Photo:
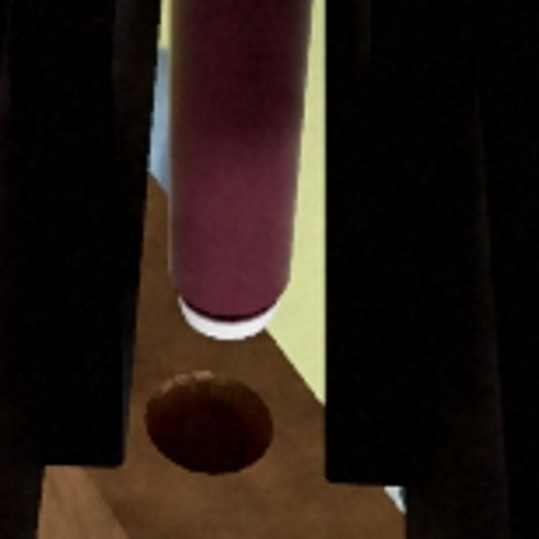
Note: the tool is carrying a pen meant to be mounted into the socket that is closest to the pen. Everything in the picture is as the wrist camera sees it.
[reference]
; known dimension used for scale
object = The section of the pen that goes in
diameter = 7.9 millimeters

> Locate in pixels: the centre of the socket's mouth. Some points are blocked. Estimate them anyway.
(209, 422)
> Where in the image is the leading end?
(228, 313)
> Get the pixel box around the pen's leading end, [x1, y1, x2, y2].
[179, 275, 275, 352]
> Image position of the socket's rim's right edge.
(273, 436)
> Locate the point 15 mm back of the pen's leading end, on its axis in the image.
(234, 163)
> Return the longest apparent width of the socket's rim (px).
129
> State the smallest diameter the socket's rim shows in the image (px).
100
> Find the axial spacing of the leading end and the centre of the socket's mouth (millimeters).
11.8
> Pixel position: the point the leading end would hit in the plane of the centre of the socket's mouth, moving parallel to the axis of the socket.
(203, 423)
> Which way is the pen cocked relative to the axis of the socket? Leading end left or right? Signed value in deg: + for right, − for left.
+6
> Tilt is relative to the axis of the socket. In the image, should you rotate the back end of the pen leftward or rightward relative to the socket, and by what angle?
Rightward, 6°
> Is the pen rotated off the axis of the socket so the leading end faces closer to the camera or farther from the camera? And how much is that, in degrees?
6° farther
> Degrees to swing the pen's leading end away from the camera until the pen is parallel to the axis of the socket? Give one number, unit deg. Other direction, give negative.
-6
